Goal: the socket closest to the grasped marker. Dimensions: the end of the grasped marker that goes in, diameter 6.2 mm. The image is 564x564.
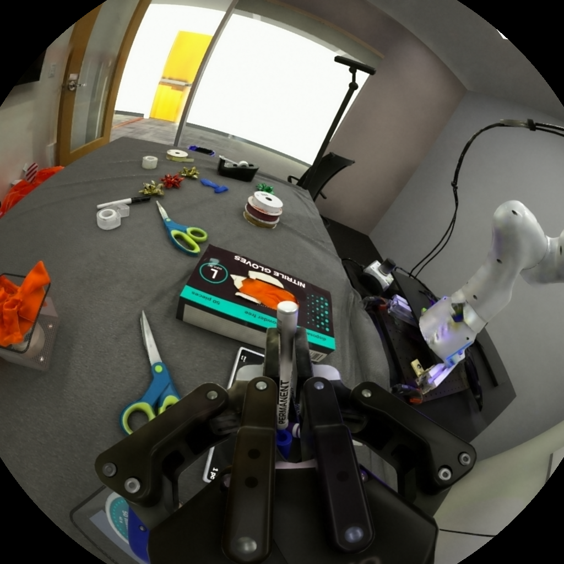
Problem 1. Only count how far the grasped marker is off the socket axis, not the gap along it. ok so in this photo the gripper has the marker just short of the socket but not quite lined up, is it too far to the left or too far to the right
too far to the left
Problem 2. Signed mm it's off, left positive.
1.9 mm
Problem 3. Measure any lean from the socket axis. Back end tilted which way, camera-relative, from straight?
Toward the camera.
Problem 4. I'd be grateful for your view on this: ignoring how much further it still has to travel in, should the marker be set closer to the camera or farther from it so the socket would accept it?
farther
